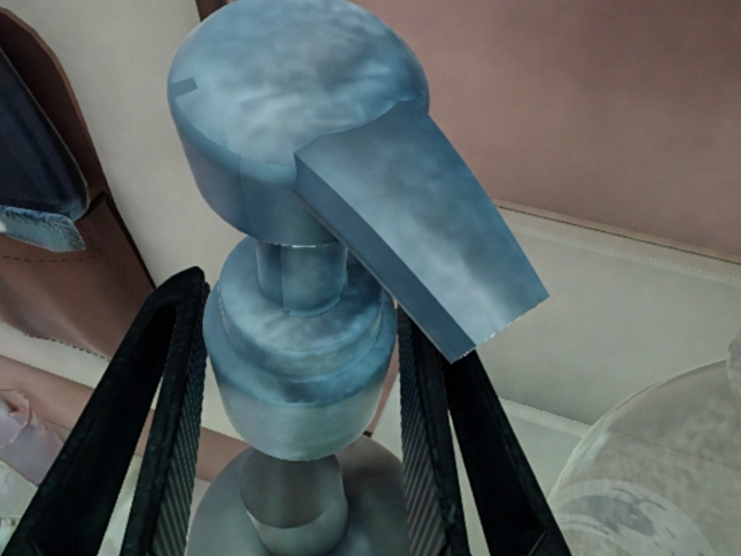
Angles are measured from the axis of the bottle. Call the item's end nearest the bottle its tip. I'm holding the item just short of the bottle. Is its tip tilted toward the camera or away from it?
Away from the camera.
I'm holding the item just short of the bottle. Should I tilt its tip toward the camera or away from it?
Toward the camera.
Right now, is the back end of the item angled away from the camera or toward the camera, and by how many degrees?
Toward the camera, 9 degrees
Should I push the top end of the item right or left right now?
Left
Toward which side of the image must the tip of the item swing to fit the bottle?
Right
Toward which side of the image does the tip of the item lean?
Left
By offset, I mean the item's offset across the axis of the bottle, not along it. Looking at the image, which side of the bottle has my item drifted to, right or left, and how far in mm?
Right, 7.6 mm
